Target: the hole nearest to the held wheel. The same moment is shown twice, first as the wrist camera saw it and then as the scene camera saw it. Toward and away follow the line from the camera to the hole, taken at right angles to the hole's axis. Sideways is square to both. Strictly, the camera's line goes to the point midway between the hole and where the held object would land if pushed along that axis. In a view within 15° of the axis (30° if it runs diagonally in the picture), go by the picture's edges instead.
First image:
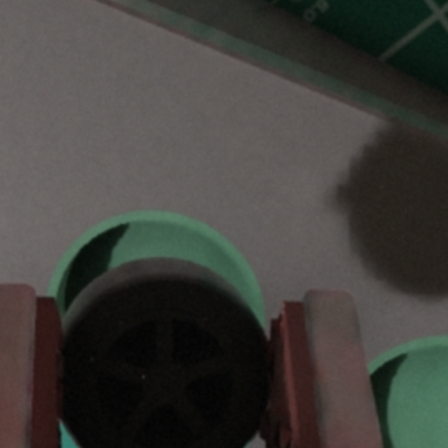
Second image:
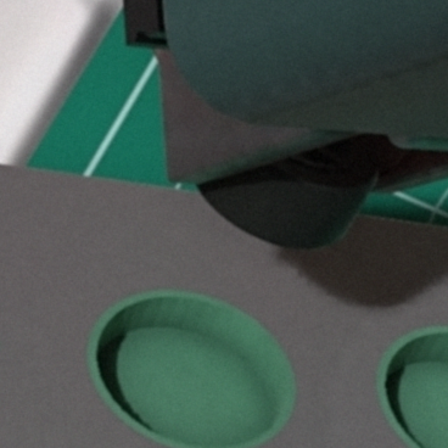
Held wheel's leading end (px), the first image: (158, 357)
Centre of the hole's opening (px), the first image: (153, 319)
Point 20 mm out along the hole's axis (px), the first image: (132, 363)
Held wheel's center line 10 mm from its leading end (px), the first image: (164, 381)
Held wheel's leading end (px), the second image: (266, 193)
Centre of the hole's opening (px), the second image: (192, 369)
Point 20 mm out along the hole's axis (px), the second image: (229, 276)
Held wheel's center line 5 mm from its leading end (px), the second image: (282, 165)
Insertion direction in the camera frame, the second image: [-0.26, 0.63, 0.73]
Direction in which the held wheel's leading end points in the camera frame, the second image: [-0.40, 0.69, 0.60]
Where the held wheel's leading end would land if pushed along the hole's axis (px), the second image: (207, 341)
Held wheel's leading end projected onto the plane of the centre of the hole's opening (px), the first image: (187, 289)

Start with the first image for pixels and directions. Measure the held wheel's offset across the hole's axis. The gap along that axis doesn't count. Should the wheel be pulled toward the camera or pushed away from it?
pushed

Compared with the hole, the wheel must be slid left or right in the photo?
Left

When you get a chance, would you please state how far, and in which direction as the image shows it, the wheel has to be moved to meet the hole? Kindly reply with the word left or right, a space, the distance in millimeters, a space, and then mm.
left 3 mm

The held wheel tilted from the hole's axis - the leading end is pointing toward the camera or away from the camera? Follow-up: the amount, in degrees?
Away, 7 degrees

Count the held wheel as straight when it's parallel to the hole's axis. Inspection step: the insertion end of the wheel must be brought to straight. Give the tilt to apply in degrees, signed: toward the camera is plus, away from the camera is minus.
7°

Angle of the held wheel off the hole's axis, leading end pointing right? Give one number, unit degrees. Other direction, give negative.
-9

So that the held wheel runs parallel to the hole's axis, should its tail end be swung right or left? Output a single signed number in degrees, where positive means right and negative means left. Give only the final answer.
-9

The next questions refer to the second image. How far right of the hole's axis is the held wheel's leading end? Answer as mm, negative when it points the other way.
1

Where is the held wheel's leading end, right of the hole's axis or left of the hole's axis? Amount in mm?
Right, 1 mm
